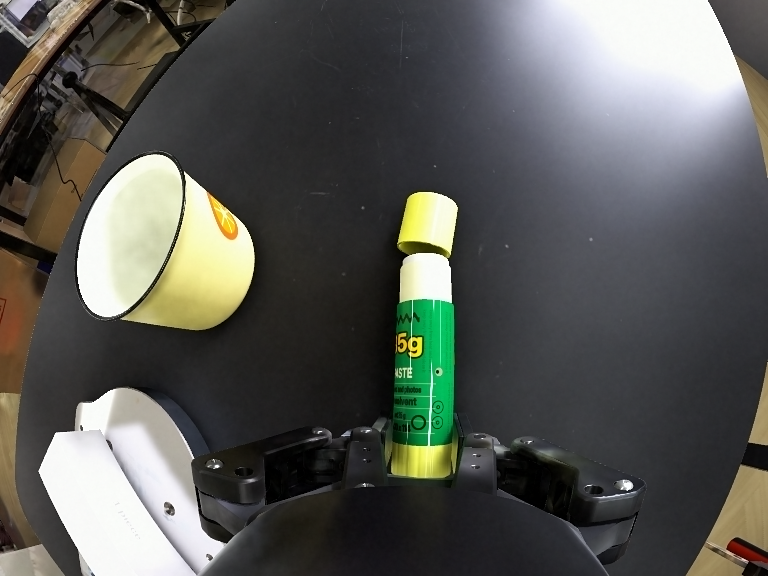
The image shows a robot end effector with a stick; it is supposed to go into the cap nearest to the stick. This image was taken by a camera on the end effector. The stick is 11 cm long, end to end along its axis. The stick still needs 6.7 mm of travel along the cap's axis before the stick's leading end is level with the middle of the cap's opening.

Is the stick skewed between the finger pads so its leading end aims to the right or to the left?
left

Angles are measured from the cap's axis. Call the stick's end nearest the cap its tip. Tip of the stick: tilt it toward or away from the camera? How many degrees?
Toward, 6°

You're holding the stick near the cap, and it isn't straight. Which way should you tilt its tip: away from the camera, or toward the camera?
toward

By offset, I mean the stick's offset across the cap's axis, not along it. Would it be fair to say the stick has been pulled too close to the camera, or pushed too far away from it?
pulled

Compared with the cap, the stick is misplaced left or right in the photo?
Right

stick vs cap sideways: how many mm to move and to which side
2.2 mm, left

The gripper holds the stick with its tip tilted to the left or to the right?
The tip is tilted to the left.

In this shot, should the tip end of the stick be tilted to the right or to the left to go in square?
It should be tilted to the right.
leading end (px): [425, 261]
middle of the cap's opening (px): [423, 251]
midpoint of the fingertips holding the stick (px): [422, 429]
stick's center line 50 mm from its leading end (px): [424, 354]
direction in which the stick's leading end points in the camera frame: [0.04, -0.95, 0.30]
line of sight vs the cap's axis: 72 degrees
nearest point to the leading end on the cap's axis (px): [421, 262]
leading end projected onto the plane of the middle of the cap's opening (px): [427, 249]
